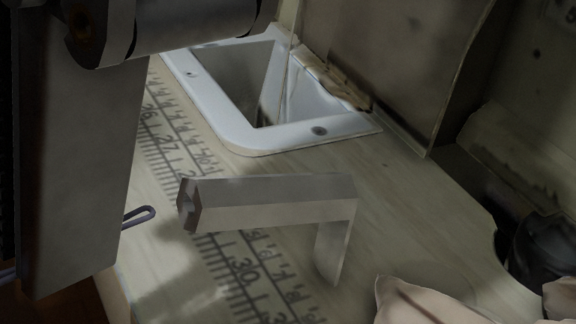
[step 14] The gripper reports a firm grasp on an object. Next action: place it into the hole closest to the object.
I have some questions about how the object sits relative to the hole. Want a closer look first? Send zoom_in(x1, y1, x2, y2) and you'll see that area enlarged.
zoom_in(120, 160, 230, 270)
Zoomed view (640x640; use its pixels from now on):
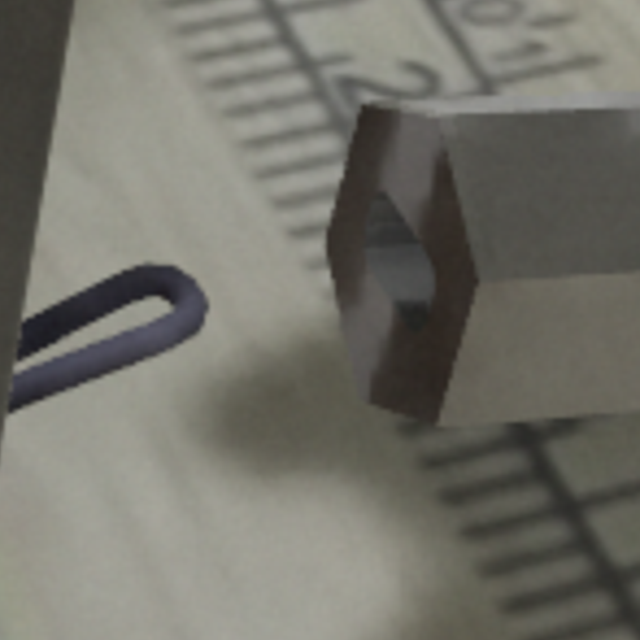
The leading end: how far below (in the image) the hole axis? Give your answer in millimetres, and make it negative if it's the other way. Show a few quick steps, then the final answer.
Leading end at [197, 285], hole at [398, 262]
Gap along the axis ≈ 8.5 mm
Pushed straight in, it lands at [373, 274]
Its miss has a component of 11.0 px toward the bottom of the picture
Scale that way ≈ 22.22 px/mm
Offset = 11.0 / 22.22 = 0.5 mm
=> 0.5
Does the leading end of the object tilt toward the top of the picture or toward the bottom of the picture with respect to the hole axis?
Up
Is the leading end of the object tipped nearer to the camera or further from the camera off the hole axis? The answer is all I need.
Further
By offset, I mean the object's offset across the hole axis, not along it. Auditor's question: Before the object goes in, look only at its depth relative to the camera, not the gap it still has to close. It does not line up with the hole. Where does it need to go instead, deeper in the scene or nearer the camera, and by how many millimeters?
Nearer the camera, 2.7 mm
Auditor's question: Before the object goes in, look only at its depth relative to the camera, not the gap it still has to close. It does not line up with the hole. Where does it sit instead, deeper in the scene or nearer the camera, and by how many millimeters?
Deeper in the scene, 2.7 mm
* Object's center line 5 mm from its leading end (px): [105, 327]
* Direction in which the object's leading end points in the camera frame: [0.65, -0.31, 0.69]
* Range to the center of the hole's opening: 17.2 cm
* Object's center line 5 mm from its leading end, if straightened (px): [89, 292]
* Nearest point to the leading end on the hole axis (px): [221, 272]
